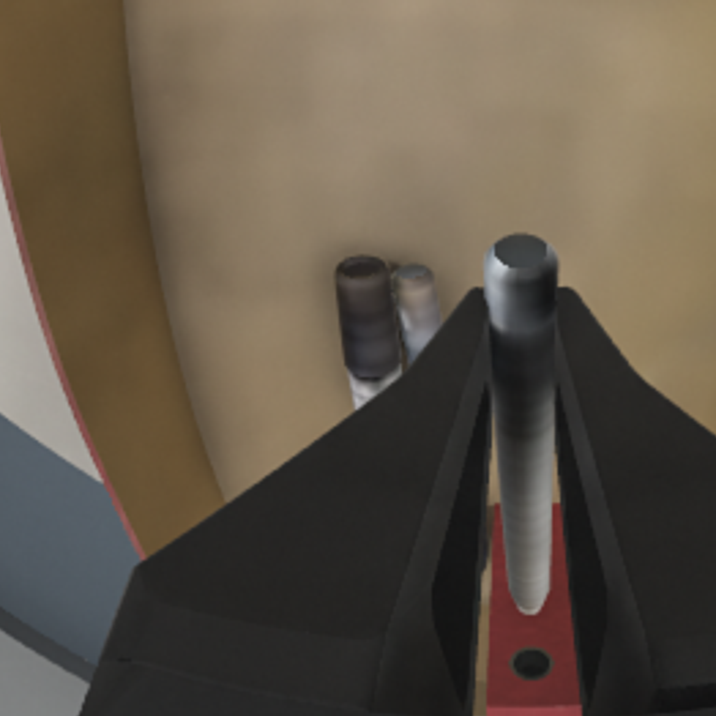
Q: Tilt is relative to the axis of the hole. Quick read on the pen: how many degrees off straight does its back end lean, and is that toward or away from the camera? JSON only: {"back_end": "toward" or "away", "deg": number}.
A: {"back_end": "toward", "deg": 13}
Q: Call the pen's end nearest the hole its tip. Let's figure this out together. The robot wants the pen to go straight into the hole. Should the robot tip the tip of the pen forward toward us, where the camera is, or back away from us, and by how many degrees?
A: Forward toward us, 13 degrees.
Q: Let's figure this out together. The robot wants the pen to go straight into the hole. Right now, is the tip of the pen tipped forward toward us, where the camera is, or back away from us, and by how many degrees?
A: Back away from us, 13 degrees.
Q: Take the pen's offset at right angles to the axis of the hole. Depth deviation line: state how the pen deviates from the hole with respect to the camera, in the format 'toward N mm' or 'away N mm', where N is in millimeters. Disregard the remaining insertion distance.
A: away 2.2 mm
